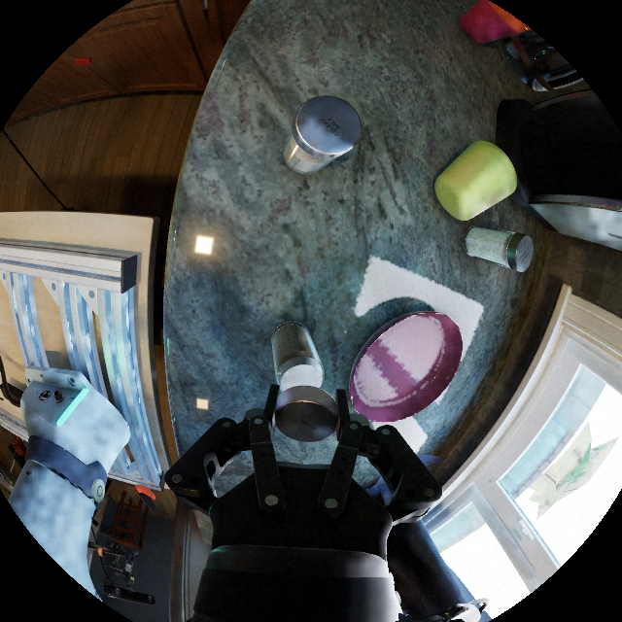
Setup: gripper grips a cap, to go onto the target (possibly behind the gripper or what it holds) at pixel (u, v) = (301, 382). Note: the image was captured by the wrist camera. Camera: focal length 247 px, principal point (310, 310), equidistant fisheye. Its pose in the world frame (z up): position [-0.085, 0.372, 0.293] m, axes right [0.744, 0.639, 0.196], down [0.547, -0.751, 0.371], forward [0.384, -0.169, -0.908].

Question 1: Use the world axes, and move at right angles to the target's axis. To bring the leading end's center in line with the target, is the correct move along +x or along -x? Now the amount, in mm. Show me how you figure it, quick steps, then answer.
Move right ≈ 1.8 mm, along [0.63, 0.78, 0.00]
Move to the far side ≈ 6.5 mm, along [0.78, -0.63, 0.00]
x: 1.8 × 0.63 + 6.5 × 0.78 = 6.2 mm
Answer: 6.2 mm +x
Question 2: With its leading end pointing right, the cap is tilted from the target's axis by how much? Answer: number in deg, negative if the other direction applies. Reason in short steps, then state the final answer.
Leading end at (306, 408)
10 mm back along its center line: (305, 418)
If it were straight, that would be at (309, 418)
The difference has a component of 3.7 px left
At about 1.44 px/mm, that's 3.7 / 1.44 = 2.6 mm
Its tail end leans asin(2.6 / 10) = 15° that way, so its leading end points right
Answer: 15
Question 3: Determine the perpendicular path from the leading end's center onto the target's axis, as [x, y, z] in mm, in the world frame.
[6.2, -2.7, 0.0]
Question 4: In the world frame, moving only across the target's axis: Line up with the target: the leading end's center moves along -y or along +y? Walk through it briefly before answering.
Move right ≈ 1.8 mm, along [0.63, 0.78, 0.00]
Move to the far side ≈ 6.5 mm, along [0.78, -0.63, 0.00]
y: 1.8 × 0.78 + 6.5 × -0.63 = -2.7 mm
Answer: -y
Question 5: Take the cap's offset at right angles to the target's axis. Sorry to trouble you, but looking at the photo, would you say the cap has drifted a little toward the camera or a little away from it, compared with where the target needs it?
toward
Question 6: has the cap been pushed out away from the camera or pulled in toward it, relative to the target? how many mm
pulled in toward the camera, 6.5 mm
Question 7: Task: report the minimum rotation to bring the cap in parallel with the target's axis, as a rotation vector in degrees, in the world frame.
[-9, 12, 0]
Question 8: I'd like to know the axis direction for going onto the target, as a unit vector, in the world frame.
[0.00, 0.00, -1.00]
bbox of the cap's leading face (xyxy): [276, 384, 337, 428]
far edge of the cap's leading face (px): (311, 428)
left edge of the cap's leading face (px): (277, 410)
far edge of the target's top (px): (306, 399)
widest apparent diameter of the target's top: 46 px
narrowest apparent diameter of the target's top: 35 px
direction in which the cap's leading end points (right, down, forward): [0.07, -0.36, 0.93]
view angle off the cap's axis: 44 degrees
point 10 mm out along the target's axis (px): (303, 390)
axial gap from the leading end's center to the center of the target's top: 37.9 mm
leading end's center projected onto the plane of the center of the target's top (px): (298, 377)
